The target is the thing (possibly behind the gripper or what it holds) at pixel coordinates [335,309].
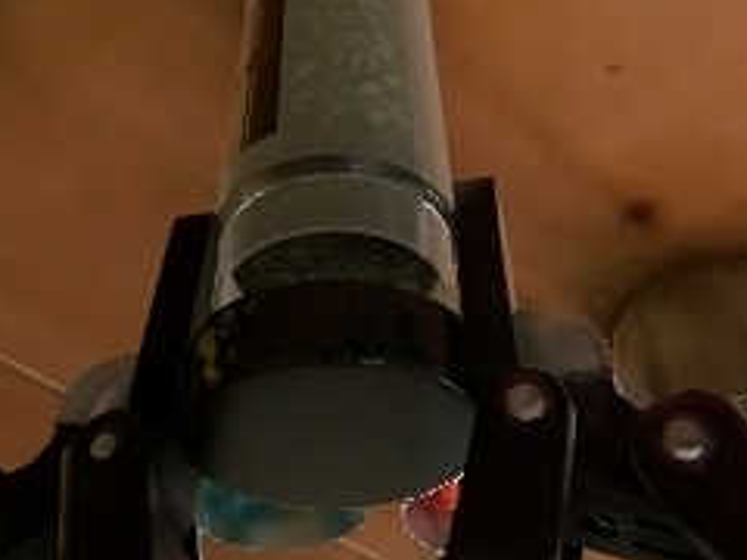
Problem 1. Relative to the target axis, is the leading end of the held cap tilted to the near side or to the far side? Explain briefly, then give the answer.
If it were straight, the held cap would be seen about 56° from end-on
It's seen about 61° from end-on
Its rear end leans 61 - 56 = 5° to the far side, so its leading end points to the near side
So: Near side

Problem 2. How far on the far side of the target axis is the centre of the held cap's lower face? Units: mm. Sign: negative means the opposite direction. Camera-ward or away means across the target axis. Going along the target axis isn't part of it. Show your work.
Leading end at (334, 363), target at (335, 309)
Gap along the axis ≈ 11.8 mm
Pushed straight on, it lands at (335, 298)
Its miss has a component of 10.9 px to the near side
Scale that way ≈ 3.88 px/mm
Offset = 10.9 / 3.88 = 2.8 mm
So: -2.8
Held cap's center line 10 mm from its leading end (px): (333, 428)
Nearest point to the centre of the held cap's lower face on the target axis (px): (334, 374)
